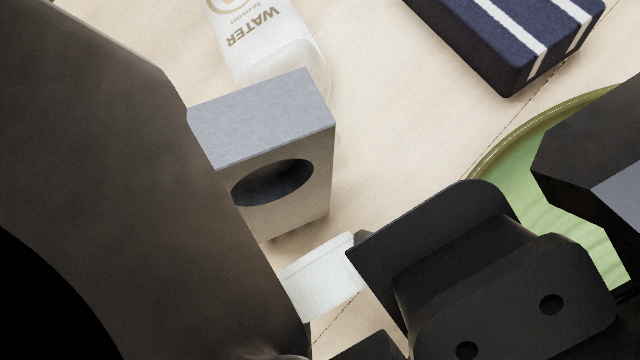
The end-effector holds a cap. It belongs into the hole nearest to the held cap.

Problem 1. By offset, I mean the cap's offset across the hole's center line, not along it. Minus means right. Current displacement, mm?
-3.4 mm

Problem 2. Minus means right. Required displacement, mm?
3.4 mm

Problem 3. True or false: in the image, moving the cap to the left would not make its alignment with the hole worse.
True

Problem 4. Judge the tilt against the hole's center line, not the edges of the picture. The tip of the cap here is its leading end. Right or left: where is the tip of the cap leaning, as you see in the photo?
left

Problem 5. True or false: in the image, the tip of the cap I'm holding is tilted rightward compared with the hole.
False

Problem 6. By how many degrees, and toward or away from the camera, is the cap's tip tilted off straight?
7 degrees, toward the camera.

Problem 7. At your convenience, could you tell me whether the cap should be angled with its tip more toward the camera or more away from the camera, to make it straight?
Away
